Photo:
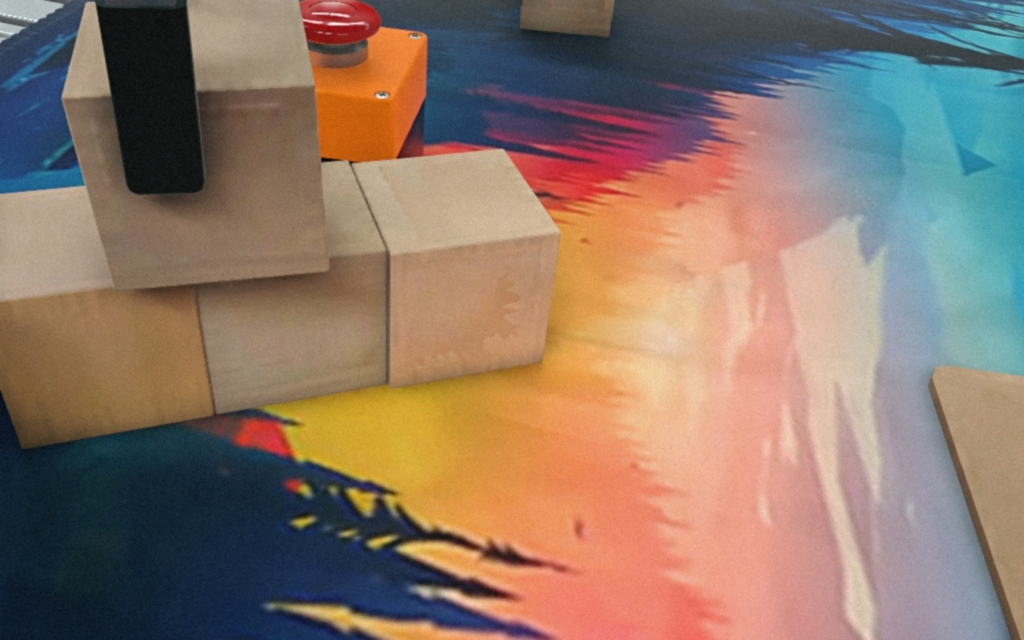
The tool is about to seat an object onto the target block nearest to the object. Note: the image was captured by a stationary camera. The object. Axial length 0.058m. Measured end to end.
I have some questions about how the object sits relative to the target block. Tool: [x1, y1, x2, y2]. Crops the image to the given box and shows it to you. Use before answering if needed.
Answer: [0, 0, 620, 620]
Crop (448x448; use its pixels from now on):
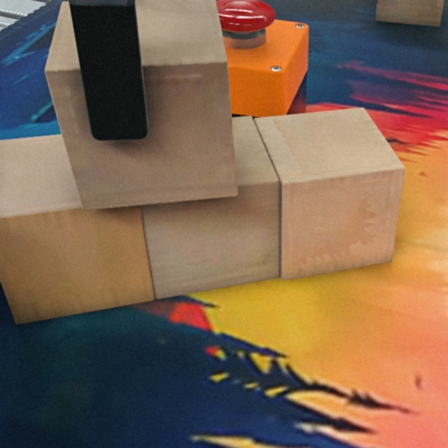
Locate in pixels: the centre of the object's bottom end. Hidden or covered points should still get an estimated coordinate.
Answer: (161, 162)
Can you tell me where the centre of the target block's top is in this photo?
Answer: (201, 152)
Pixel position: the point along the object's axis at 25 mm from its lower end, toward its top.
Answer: (152, 109)
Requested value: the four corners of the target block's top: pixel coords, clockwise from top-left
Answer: (127, 126), (251, 114), (280, 180), (138, 199)
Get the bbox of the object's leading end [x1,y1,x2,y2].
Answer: [82, 121, 238, 211]
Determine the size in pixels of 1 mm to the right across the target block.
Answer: 2.3
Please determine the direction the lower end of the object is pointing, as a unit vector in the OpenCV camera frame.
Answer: [-0.07, 0.76, 0.64]
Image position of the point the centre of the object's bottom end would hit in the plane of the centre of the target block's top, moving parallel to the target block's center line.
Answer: (163, 175)
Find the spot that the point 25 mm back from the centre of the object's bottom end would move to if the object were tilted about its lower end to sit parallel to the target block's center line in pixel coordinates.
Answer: (154, 109)
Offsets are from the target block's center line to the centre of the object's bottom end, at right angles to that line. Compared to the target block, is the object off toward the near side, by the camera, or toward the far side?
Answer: Toward the near side, 16.0 mm.
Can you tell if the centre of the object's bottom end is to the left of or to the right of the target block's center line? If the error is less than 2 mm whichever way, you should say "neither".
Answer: Left
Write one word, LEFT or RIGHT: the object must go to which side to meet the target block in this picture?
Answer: RIGHT
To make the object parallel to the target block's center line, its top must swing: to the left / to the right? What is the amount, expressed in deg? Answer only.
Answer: Right, 1 deg
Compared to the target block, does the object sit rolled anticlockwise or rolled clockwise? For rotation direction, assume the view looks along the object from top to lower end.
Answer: Clockwise
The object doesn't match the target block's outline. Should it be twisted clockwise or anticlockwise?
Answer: anticlockwise
